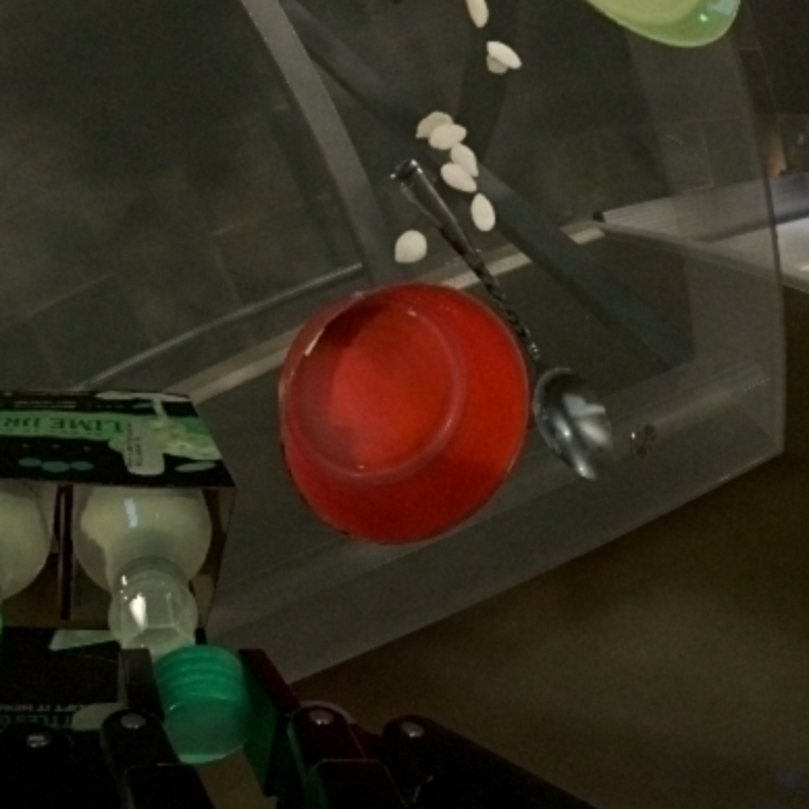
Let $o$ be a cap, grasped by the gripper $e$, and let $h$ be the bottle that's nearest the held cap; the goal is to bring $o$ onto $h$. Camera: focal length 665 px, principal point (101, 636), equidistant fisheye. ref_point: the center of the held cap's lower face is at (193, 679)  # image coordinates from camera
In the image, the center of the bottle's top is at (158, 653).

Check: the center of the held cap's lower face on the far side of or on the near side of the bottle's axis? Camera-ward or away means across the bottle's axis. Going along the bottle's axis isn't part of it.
far side
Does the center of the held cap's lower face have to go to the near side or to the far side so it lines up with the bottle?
near side
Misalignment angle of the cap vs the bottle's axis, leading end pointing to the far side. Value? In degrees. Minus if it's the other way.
-6
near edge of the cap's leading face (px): (188, 643)
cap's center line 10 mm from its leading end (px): (198, 709)
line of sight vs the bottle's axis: 38 deg
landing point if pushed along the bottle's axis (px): (189, 659)
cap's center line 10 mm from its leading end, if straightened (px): (198, 706)
